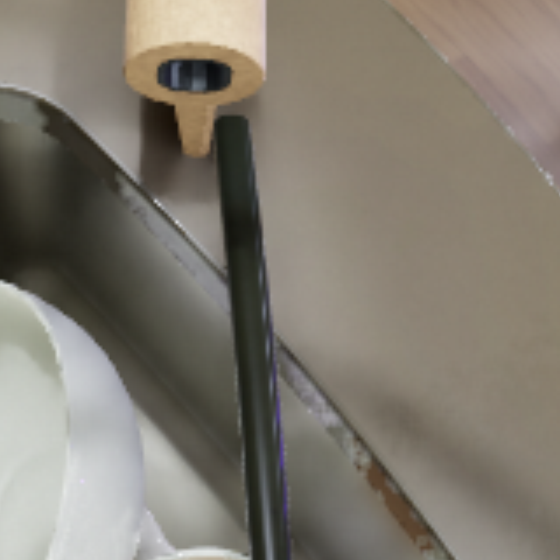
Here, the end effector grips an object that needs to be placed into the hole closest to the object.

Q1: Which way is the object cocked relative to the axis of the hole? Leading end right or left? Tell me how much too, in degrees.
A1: left, 5°
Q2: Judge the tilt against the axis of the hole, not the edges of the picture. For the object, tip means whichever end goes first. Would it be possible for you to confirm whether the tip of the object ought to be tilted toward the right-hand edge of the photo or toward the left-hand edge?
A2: It ought to be tilted toward the right-hand edge.
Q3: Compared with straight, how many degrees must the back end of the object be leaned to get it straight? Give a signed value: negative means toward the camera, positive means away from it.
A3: +13°
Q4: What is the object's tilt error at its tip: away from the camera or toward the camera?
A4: The tip is off by 13° away from the camera.
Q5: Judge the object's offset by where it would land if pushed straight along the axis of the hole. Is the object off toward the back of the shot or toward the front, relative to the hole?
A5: Toward the back
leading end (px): (230, 122)
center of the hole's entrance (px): (194, 76)
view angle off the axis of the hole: 60°
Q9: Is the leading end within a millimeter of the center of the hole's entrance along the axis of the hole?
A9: no
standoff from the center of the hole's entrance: 7.0 mm
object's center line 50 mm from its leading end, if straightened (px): (226, 338)
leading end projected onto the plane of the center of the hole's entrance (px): (230, 95)
